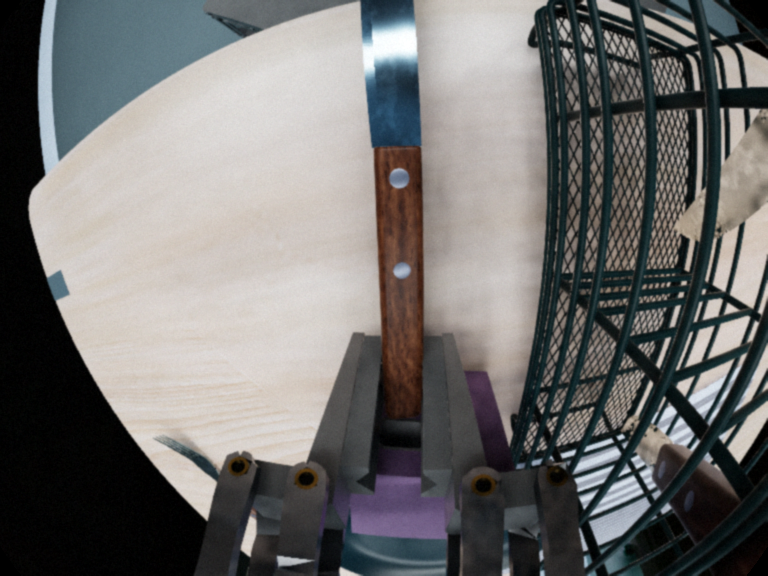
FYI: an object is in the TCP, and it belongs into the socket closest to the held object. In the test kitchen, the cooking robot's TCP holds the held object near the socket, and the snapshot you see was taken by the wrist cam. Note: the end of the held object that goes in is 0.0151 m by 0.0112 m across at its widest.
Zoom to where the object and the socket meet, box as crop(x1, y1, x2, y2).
crop(320, 290, 530, 500)
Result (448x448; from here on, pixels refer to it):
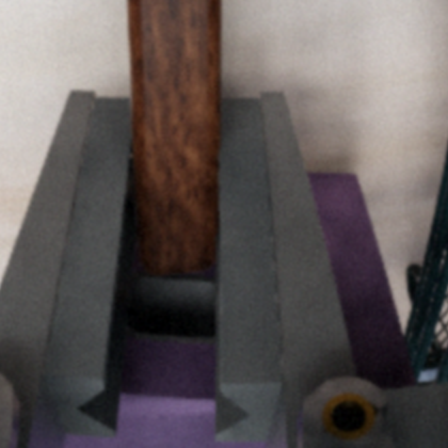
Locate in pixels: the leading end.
[177, 262]
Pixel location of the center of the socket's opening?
[176, 306]
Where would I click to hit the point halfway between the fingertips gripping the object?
[177, 147]
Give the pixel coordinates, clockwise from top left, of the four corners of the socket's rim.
[129, 275], [225, 282], [226, 339], [122, 331]
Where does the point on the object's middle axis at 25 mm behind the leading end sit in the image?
[175, 157]
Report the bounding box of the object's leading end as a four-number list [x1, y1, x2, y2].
[141, 245, 213, 280]
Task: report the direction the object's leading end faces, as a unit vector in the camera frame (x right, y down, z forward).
[0.04, 0.93, 0.37]
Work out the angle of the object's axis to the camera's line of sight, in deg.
46
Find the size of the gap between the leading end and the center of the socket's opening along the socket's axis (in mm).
1.1
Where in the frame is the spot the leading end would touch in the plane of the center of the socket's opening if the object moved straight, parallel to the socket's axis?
[176, 266]
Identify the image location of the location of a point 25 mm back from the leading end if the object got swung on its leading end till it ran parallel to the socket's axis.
[189, 158]
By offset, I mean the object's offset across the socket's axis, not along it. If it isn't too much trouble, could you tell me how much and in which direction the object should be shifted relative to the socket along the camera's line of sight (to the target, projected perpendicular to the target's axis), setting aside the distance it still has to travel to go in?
10.7 mm toward the camera
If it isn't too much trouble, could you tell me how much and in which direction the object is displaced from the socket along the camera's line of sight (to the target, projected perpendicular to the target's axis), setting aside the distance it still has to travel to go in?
10.7 mm away from the camera
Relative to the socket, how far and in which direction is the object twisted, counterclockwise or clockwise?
It's twisted 8° counterclockwise.
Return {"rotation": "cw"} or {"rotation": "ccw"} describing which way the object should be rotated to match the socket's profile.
{"rotation": "cw"}
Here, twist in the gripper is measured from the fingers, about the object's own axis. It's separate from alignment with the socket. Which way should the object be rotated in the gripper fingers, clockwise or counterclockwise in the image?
Clockwise
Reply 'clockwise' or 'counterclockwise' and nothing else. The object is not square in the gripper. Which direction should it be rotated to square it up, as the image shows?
clockwise
